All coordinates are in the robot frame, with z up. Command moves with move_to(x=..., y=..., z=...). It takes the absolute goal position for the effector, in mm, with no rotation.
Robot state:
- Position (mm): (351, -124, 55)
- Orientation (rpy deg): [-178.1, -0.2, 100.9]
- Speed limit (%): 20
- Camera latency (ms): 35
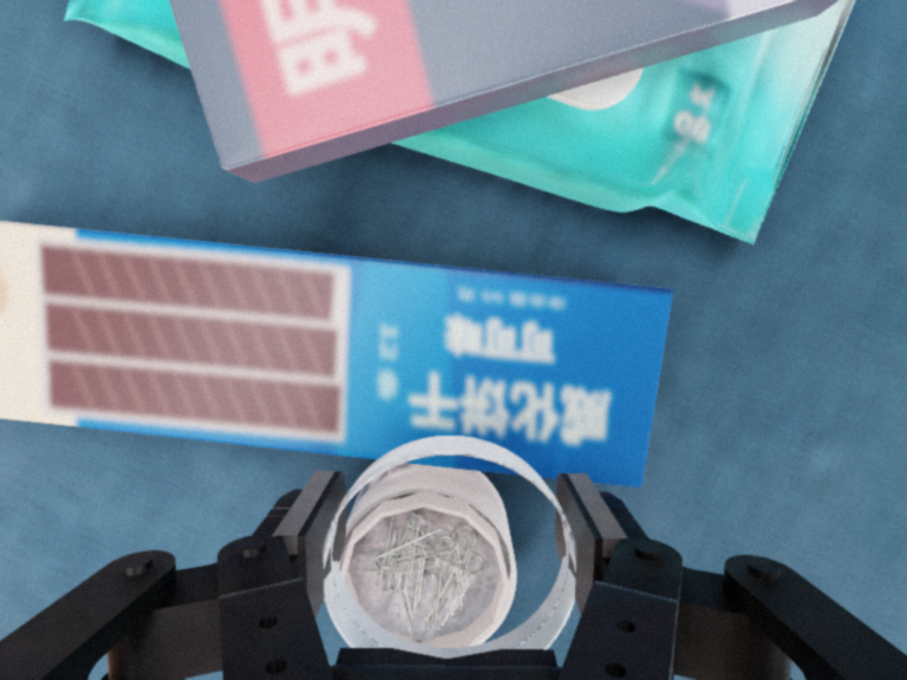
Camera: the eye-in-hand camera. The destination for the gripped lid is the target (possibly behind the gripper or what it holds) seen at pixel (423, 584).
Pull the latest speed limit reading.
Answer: 20%
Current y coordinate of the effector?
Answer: -124 mm
